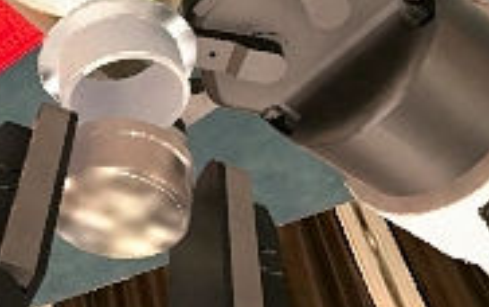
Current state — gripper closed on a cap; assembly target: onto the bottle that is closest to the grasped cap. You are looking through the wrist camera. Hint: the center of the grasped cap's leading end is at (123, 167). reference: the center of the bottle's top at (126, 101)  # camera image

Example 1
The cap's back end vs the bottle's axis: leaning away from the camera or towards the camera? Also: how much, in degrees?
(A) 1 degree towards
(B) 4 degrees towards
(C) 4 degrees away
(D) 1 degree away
B

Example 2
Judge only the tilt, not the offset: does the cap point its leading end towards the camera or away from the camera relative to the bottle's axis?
Away

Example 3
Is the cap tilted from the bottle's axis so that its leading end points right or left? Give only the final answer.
Right

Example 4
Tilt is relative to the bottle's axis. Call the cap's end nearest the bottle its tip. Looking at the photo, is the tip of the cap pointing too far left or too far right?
It's pointing too far right.

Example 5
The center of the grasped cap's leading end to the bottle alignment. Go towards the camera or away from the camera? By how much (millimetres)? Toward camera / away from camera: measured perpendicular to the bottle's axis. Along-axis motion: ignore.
12.6 mm towards

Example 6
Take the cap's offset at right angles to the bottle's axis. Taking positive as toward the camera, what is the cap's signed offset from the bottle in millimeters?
-12.6 mm

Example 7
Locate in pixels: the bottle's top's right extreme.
(191, 90)

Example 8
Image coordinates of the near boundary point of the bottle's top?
(118, 53)

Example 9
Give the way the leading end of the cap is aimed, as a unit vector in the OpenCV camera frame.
[0.09, -0.67, 0.74]

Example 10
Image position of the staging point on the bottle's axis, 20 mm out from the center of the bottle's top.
(142, 185)

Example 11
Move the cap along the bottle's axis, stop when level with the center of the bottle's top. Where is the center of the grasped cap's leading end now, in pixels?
(119, 146)
